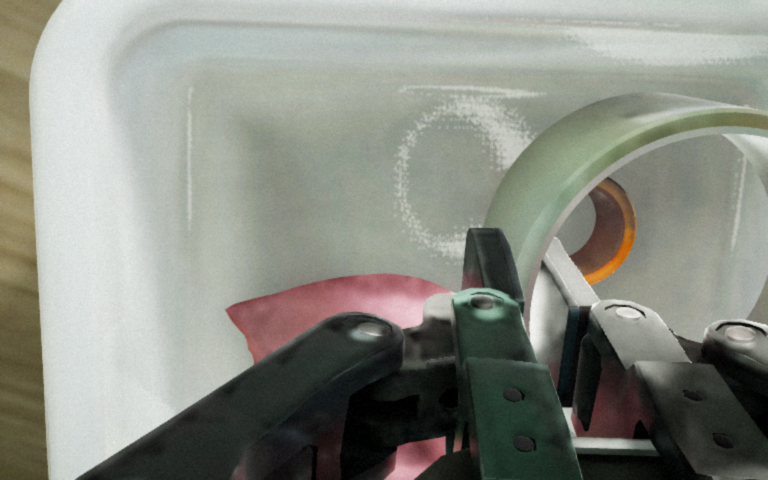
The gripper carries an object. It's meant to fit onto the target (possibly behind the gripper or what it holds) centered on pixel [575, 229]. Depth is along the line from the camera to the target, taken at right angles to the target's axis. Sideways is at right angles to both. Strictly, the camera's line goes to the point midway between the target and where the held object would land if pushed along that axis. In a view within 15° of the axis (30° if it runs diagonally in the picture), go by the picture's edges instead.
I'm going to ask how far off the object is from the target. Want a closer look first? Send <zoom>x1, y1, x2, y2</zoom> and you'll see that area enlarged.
<zoom>338, 50, 768, 480</zoom>
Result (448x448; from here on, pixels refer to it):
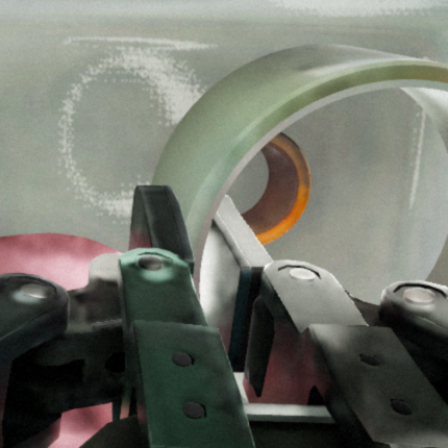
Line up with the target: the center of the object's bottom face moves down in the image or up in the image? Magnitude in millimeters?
down, 1 mm
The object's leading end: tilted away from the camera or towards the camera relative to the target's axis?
away
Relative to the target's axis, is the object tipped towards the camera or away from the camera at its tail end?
towards
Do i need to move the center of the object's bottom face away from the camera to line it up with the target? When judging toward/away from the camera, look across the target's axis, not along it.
yes
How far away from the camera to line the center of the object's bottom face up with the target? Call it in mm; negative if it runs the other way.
12
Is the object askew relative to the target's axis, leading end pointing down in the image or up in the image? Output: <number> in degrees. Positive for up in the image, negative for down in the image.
6.6
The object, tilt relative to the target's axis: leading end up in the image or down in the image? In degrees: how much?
up, 6.6°
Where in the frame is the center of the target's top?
(247, 187)
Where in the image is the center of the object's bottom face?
(308, 213)
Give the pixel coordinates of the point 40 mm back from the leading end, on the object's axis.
(372, 267)
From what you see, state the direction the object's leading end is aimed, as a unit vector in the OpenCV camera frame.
[-0.01, -0.26, 0.96]
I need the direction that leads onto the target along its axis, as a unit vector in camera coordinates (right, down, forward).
[-0.12, -0.19, 0.97]
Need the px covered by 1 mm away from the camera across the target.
2.7
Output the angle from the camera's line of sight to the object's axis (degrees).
25.0°
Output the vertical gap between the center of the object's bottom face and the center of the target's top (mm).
70 mm
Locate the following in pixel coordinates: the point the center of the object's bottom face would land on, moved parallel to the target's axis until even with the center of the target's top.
(218, 171)
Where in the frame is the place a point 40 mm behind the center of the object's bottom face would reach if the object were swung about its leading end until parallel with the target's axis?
(394, 253)
